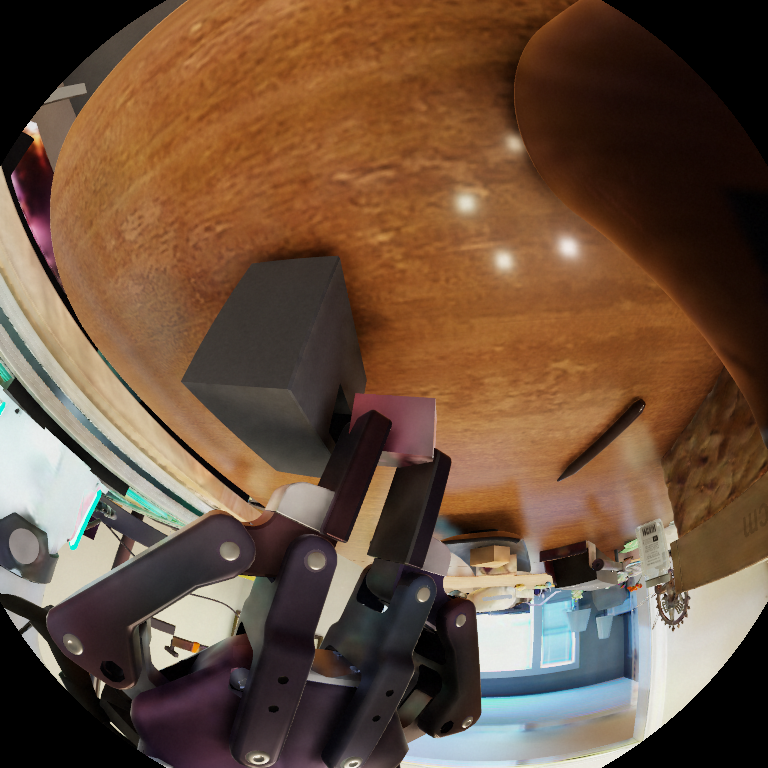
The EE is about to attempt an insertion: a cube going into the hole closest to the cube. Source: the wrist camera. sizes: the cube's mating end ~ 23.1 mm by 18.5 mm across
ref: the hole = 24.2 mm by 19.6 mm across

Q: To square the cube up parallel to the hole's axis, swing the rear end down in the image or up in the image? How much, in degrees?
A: 0°
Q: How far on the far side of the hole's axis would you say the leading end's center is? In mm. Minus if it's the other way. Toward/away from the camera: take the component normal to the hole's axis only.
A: -7.9
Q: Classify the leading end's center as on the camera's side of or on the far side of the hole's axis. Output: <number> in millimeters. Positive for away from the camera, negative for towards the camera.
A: -7.9
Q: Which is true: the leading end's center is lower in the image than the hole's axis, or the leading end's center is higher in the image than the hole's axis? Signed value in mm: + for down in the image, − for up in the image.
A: 2.8
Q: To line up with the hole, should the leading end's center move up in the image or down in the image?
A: Up
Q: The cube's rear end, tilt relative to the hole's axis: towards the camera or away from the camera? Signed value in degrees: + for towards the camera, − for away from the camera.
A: 1
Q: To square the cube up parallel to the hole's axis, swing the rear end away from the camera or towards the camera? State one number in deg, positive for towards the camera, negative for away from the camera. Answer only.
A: -1
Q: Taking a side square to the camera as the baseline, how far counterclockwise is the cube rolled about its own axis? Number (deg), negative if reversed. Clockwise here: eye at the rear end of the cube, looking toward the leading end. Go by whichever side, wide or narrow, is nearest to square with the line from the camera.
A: -19
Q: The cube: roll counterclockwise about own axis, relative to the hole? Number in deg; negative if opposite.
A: 6
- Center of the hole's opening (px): (341, 422)
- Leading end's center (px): (358, 431)
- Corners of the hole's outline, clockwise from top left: (340, 382), (351, 414), (343, 457), (328, 431)
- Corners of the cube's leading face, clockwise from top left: (355, 393), (367, 419), (361, 464), (346, 446)
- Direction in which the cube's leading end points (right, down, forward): [-0.99, -0.04, 0.16]
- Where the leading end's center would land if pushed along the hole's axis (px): (335, 429)
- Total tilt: 1°
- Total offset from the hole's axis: 8.4 mm
